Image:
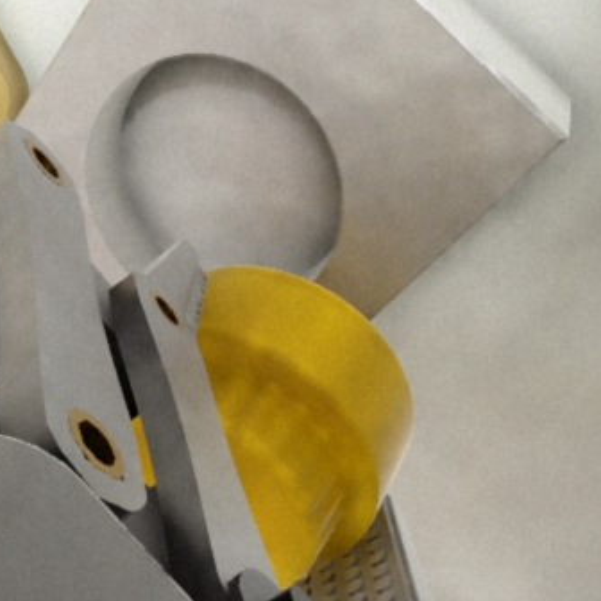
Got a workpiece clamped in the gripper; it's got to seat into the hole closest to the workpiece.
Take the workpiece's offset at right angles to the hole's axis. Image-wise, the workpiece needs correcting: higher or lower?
Higher
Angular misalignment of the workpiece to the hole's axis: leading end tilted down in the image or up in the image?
up
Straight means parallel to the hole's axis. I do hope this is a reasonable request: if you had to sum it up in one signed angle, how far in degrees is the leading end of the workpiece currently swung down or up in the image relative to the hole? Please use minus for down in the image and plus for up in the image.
+9.8°
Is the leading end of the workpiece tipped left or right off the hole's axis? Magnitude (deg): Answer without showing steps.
right, 8.1°
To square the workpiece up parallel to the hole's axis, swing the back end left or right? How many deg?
right, 8.1°
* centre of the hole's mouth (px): (209,195)
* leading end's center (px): (278,386)
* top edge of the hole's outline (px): (206,53)
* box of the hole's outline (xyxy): [84, 53, 341, 318]
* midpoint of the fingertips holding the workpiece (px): (248,415)
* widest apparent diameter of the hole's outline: 276 px
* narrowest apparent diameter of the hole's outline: 244 px
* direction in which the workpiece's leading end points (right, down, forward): [0.43, -0.60, 0.68]
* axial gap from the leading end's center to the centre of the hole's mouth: 22 mm
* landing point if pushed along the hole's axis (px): (307,335)
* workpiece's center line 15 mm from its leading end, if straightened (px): (255,427)
